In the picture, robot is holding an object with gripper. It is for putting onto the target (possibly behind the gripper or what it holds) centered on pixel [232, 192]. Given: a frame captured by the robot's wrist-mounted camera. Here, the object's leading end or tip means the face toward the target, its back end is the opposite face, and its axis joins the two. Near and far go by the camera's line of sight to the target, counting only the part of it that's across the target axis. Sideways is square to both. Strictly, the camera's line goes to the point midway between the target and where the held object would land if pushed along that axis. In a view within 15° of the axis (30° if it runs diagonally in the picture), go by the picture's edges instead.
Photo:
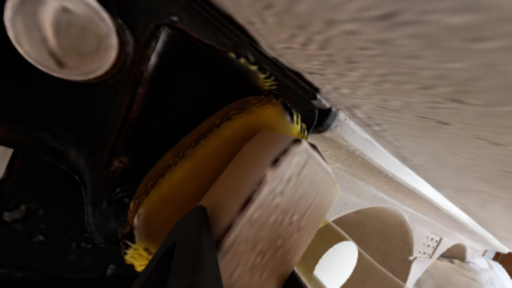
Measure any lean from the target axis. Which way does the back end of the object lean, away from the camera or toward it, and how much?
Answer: Toward the camera, 2 degrees.

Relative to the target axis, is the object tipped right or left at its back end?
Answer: right

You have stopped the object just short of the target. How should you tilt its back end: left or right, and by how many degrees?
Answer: Left, 4°

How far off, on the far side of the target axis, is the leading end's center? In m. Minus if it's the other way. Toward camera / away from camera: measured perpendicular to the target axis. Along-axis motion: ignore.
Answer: +0.0087

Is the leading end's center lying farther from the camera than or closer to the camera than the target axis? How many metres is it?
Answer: farther, 0.0087 m
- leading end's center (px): [243, 209]
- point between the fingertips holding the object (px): [234, 234]
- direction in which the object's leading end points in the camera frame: [-0.44, -0.17, 0.88]
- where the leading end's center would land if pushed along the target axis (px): [239, 203]
